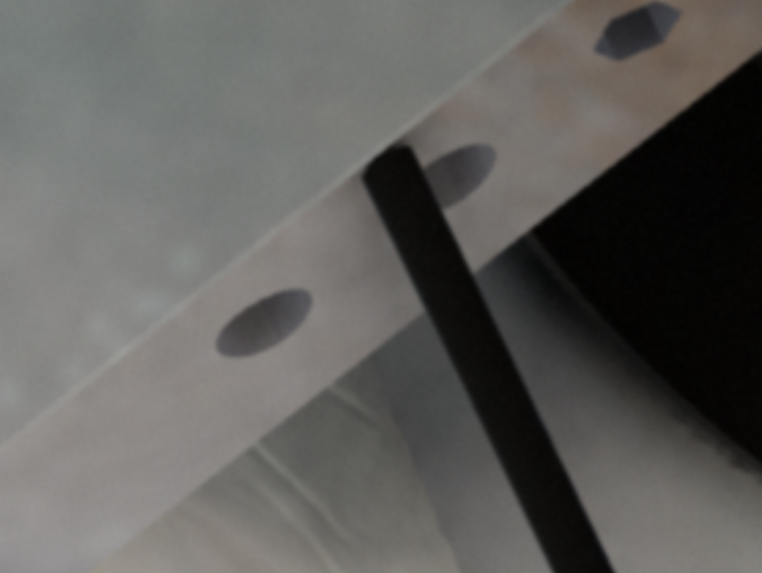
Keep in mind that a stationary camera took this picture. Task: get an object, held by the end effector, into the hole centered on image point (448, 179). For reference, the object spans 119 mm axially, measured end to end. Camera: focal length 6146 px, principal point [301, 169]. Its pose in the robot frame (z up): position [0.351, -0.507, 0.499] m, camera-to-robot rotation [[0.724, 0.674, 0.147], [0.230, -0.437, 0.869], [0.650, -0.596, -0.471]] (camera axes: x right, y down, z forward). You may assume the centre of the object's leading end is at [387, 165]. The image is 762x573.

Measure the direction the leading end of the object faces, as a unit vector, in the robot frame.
[-0.73, 0.68, 0.00]
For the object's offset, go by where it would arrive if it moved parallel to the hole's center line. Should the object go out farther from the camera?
Yes
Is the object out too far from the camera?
No
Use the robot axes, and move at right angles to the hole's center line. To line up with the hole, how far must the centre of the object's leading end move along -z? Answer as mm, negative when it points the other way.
0
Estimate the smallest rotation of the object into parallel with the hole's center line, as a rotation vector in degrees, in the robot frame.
[0, 0, 1]
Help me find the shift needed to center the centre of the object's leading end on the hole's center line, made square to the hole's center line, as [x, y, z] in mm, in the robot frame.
[5.6, 6.1, -0.5]
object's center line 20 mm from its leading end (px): [485, 367]
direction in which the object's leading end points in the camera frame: [-0.37, -0.79, 0.49]
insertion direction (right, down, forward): [-0.38, -0.79, 0.48]
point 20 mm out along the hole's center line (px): [547, 379]
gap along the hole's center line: 0 mm
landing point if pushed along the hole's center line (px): [386, 162]
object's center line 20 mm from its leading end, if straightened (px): [486, 367]
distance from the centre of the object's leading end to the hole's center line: 8 mm
